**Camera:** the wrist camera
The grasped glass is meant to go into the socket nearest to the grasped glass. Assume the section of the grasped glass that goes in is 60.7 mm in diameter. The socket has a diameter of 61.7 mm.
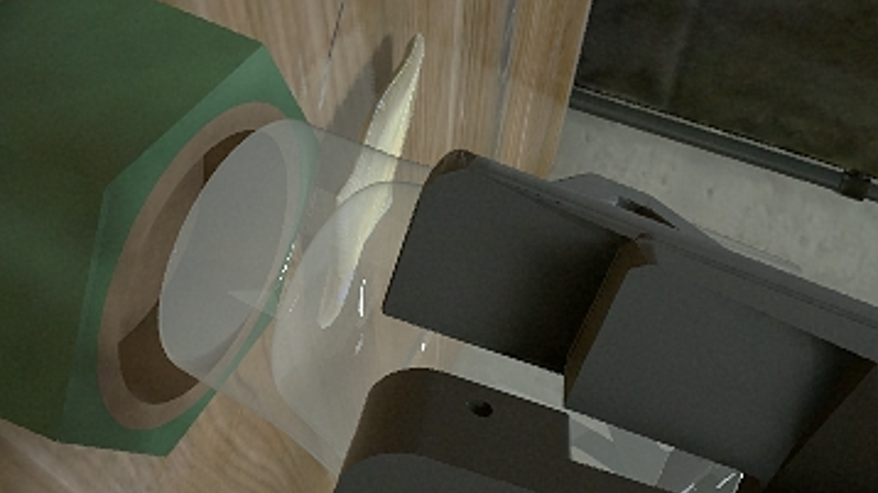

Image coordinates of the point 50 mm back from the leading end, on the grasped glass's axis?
(452, 345)
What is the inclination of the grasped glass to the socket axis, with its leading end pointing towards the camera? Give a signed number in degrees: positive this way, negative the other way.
0
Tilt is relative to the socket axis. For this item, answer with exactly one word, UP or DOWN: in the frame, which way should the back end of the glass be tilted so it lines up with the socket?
UP
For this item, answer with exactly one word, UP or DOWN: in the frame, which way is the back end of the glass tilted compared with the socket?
DOWN
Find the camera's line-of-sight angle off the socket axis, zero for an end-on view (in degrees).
67°
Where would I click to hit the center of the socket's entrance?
(213, 269)
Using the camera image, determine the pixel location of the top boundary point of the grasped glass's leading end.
(301, 123)
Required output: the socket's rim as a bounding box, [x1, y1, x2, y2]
[118, 130, 287, 403]
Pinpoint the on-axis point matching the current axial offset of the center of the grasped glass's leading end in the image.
(227, 275)
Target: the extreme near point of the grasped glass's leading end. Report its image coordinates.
(181, 214)
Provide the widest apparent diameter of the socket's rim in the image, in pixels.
296 px
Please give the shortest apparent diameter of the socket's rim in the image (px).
127 px
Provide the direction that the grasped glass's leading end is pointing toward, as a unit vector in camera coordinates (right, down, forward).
[-0.90, -0.43, 0.05]
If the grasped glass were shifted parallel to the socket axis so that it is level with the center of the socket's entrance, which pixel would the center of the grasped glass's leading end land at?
(227, 237)
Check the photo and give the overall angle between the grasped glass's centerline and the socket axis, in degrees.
3°
